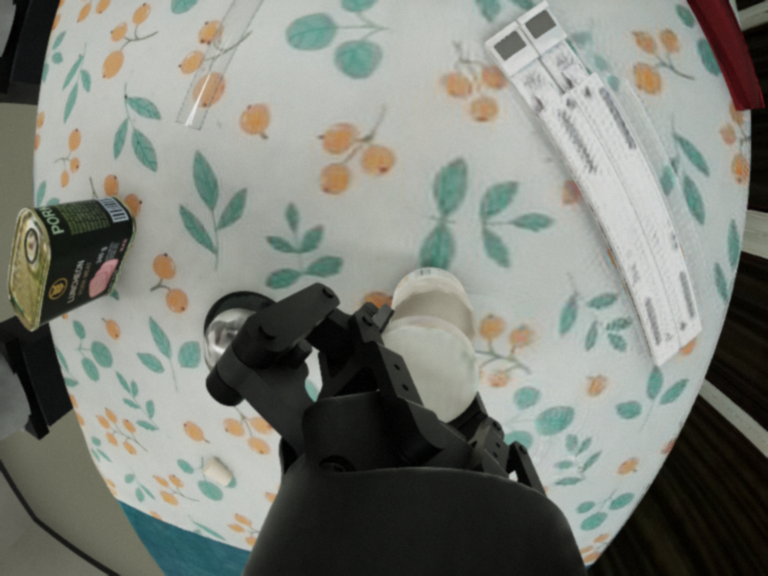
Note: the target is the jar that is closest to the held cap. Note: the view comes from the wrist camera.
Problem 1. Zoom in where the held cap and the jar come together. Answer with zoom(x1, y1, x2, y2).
zoom(320, 260, 500, 440)
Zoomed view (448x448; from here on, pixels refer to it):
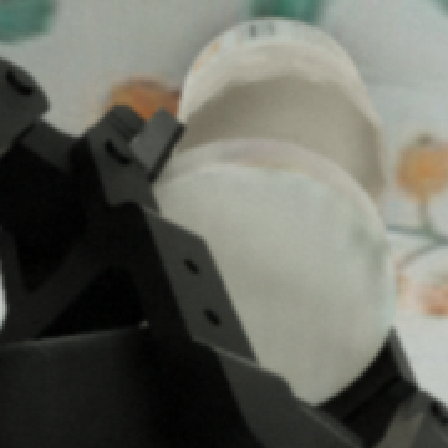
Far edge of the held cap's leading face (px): (256, 385)
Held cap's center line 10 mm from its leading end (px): (247, 297)
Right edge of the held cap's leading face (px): (389, 258)
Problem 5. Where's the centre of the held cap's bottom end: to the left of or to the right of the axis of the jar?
Left
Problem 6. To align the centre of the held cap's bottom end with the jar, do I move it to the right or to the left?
Right
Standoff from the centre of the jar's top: 27.2 mm
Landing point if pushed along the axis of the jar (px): (245, 211)
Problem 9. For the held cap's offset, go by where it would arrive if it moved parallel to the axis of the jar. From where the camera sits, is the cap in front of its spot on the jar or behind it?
behind
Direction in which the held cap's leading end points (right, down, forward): [0.09, -0.28, 0.96]
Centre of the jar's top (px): (282, 176)
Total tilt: 1 degree
